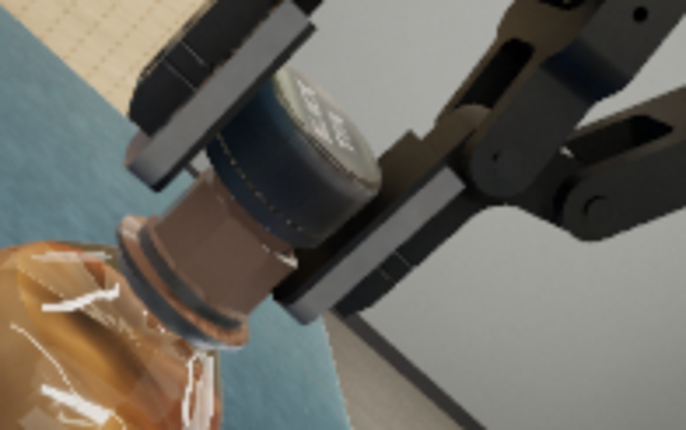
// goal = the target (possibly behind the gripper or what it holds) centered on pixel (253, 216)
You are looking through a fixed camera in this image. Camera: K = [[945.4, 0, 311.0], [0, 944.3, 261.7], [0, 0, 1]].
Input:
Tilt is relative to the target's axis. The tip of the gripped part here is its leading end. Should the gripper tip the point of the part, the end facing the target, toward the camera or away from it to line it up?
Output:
Toward the camera
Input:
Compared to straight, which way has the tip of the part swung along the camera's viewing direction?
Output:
Away from the camera
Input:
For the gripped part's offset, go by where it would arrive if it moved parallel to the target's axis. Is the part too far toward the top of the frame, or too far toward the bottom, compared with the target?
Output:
Too far toward the top
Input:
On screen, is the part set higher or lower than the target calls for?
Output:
higher
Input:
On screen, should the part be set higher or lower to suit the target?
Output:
lower
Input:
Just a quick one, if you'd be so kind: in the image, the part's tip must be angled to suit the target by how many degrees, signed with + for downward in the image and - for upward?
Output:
+2.9°
